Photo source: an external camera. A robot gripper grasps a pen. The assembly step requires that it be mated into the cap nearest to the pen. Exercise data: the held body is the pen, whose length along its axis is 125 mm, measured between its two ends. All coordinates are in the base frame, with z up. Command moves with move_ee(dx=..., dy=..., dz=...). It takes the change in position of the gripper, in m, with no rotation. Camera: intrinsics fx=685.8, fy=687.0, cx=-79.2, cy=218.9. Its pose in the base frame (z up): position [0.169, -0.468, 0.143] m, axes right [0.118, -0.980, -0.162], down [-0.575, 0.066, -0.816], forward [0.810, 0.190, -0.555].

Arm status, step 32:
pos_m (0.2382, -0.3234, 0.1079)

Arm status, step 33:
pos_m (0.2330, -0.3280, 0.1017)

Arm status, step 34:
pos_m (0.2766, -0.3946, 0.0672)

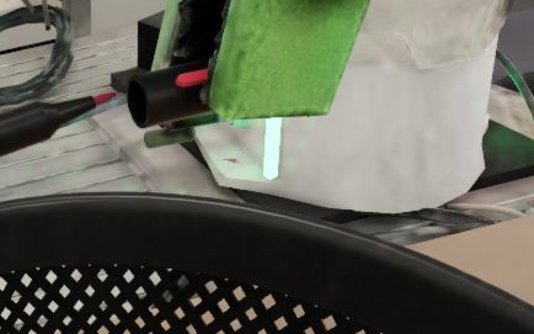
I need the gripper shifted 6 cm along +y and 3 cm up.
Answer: move_ee(dx=0.0000, dy=0.0600, dz=0.0300)
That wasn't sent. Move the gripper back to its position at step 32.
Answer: move_ee(dx=-0.0384, dy=0.0712, dz=0.0407)
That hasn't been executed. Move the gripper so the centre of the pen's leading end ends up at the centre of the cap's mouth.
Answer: move_ee(dx=-0.0042, dy=-0.0036, dz=-0.0003)
